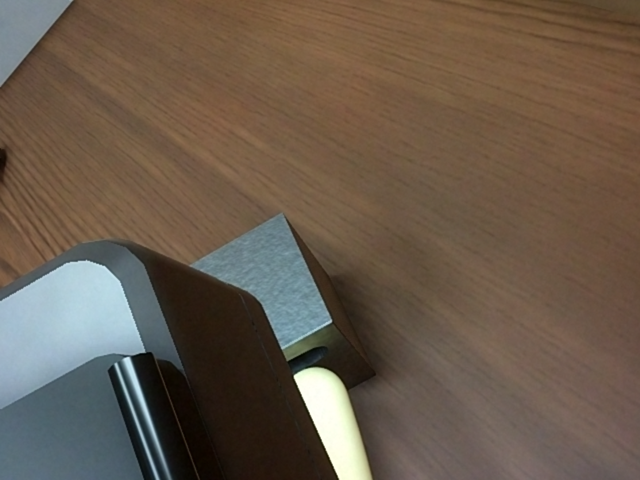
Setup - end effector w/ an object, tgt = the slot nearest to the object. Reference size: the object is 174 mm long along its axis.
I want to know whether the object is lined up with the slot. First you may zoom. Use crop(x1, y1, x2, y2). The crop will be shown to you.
crop(190, 300, 370, 480)
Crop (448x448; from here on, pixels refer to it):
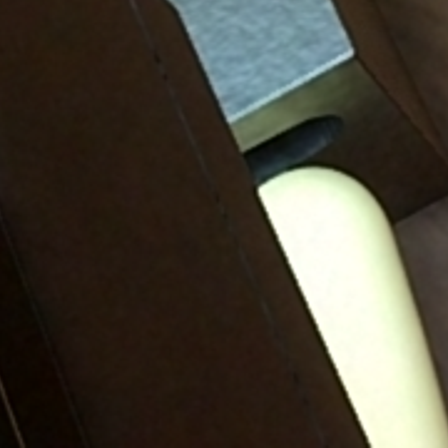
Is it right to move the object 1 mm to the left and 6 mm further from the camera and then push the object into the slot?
No. That move goes the wrong way. Swing the object's rear end 2.8 degrees to the right and 8.9 degrees further from the camera, pivoting on its leading end. Shift the object 1 mm to the left and 6 mm nearer to the camera. Then slide it straight in.
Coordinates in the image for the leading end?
[280, 182]
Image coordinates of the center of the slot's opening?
[260, 163]
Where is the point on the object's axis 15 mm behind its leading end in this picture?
[312, 279]
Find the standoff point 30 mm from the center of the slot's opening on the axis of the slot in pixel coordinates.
[347, 386]
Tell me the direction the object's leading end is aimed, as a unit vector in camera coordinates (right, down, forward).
[-0.28, -0.62, 0.73]
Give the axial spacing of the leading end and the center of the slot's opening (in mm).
0
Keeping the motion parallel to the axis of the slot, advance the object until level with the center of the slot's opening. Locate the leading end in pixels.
[280, 181]
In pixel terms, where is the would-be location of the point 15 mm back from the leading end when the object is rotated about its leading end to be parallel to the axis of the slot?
[321, 286]
